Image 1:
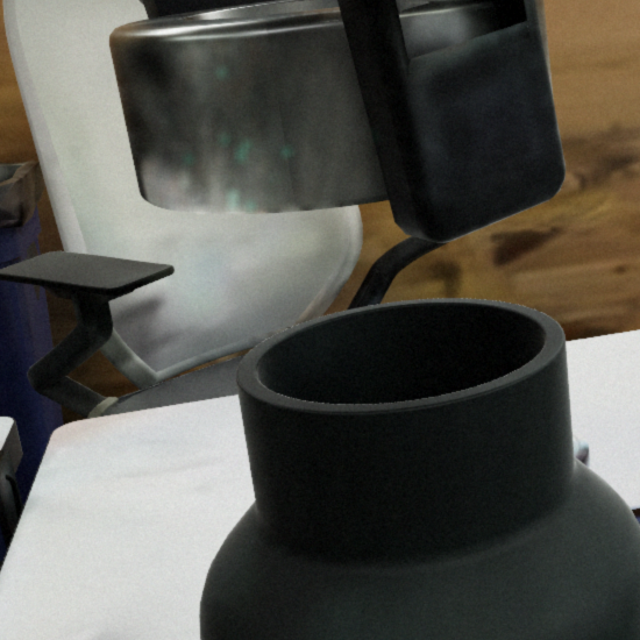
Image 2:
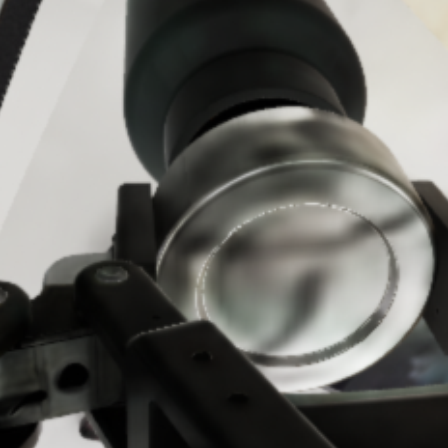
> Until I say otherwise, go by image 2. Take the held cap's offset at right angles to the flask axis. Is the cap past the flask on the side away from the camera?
No
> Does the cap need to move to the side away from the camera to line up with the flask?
Yes
